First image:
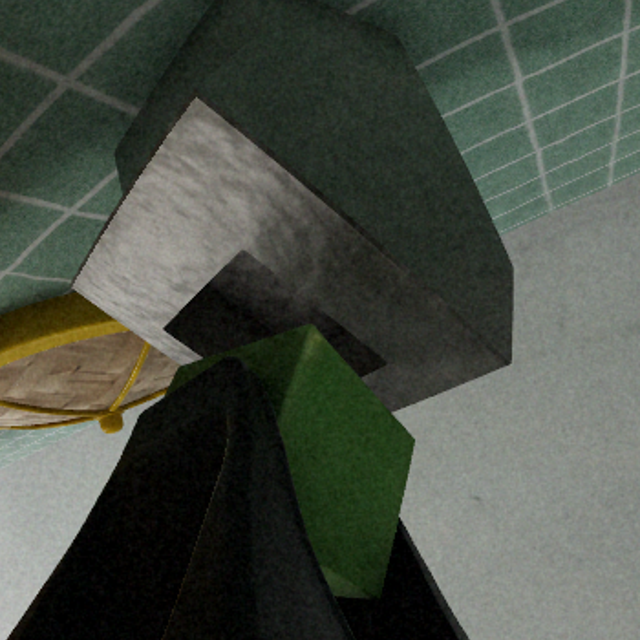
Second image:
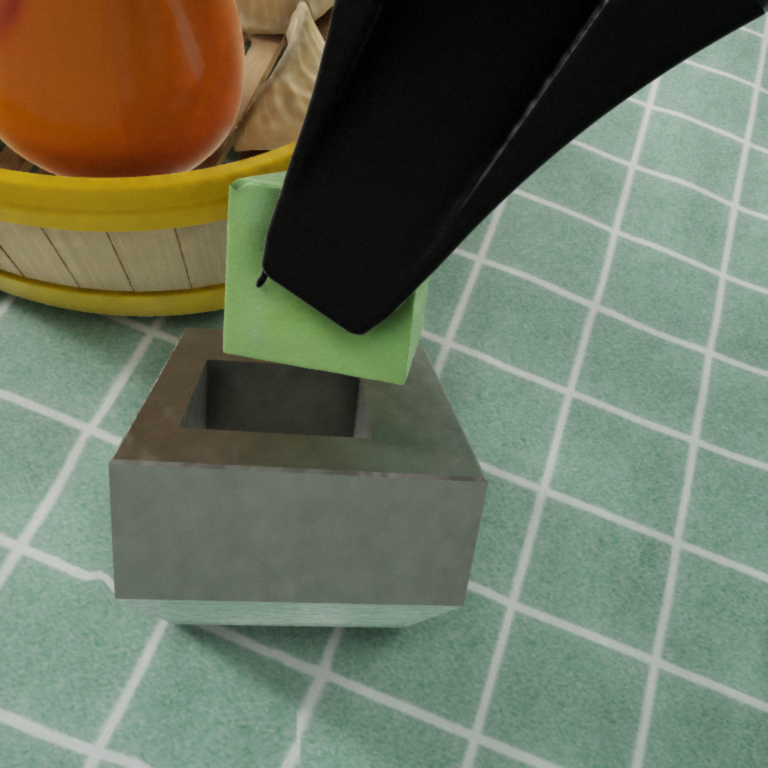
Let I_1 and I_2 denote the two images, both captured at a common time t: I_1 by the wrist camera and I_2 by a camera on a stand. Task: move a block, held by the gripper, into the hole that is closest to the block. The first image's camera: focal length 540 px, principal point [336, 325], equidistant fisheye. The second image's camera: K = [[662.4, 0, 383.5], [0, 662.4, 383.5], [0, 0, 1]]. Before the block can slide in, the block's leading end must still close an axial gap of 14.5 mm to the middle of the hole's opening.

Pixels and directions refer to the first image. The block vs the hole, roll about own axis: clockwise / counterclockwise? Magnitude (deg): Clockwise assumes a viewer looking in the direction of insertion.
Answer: Clockwise, 14°

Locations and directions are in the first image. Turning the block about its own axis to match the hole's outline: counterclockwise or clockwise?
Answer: Counterclockwise

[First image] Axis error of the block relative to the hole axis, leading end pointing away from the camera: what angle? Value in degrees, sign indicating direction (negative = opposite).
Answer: 1

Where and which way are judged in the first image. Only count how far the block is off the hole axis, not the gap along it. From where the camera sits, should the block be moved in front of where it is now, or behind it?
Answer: behind

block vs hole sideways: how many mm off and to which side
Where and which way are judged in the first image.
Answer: 9 mm, right
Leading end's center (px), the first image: [295, 401]
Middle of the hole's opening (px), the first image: [266, 344]
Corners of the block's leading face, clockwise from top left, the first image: [177, 361], [313, 318], [417, 439], [283, 456]
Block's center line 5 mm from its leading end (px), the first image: [287, 423]
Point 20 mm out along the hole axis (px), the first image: [234, 422]
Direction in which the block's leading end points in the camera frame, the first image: [0.25, -0.71, 0.65]
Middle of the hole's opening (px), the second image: [281, 394]
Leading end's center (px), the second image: [332, 344]
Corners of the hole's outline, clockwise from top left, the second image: [207, 358], [360, 369], [373, 438], [178, 427]
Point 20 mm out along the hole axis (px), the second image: [287, 307]
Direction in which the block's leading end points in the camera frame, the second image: [-0.12, 0.93, 0.35]
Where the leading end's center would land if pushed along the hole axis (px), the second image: [326, 408]
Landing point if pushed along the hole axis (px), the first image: [315, 344]
